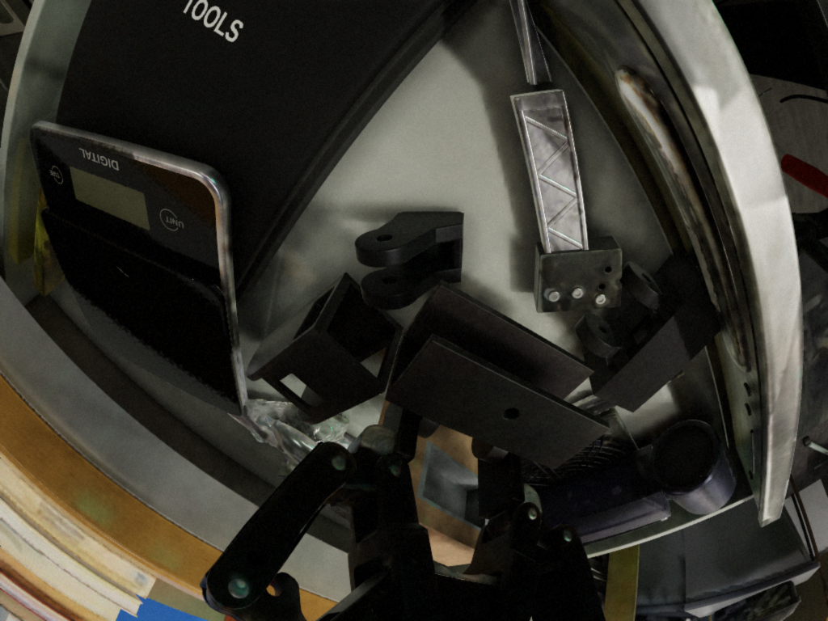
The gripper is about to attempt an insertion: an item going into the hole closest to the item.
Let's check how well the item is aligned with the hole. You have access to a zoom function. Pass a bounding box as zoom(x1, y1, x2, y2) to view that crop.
zoom(320, 290, 630, 600)
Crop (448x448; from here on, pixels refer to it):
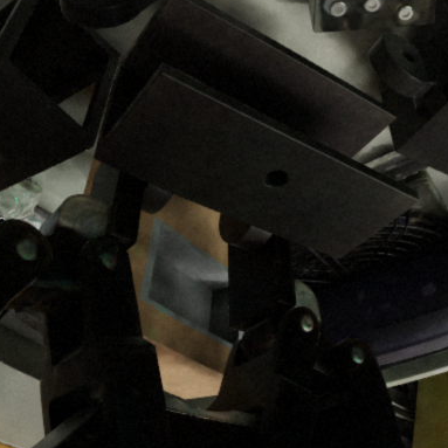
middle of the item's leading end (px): [182, 212]
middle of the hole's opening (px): [200, 289]
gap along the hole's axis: 9.0 mm
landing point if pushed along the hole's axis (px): [160, 221]
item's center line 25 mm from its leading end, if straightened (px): [251, 183]

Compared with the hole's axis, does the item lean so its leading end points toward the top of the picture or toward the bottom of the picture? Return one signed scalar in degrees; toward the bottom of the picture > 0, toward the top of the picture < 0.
+11.7

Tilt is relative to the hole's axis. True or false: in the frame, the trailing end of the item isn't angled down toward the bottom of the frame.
True

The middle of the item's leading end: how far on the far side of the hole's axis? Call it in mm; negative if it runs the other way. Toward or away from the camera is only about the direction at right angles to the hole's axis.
-8.3

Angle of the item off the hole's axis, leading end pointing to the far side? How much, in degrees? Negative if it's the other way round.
+14.0

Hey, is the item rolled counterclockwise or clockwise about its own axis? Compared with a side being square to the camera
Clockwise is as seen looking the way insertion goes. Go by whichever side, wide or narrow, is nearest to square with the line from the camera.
counterclockwise

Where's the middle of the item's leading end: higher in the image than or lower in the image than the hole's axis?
higher

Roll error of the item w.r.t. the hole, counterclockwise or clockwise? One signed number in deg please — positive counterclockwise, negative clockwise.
+1.4
